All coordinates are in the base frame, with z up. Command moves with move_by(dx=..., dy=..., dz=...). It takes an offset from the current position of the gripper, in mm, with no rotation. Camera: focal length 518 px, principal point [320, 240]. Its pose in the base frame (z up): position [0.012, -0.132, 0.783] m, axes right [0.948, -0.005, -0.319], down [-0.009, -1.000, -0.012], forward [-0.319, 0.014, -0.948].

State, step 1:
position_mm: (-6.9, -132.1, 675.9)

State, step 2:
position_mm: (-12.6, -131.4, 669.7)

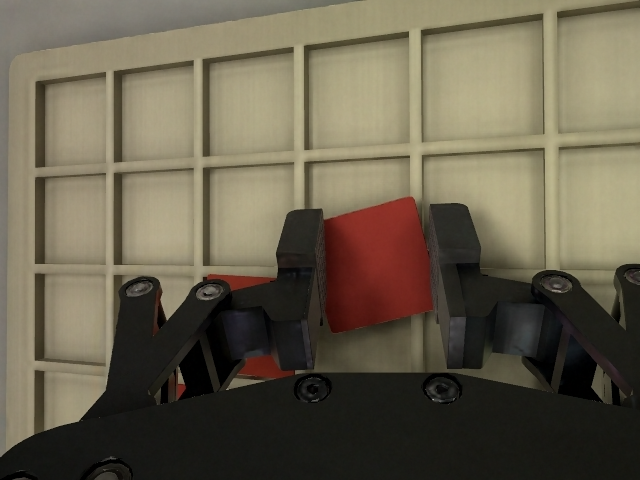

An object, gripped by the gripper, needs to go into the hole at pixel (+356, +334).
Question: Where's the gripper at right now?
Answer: (-12.6, -131.4, 669.7)
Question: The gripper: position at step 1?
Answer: (-6.9, -132.1, 675.9)
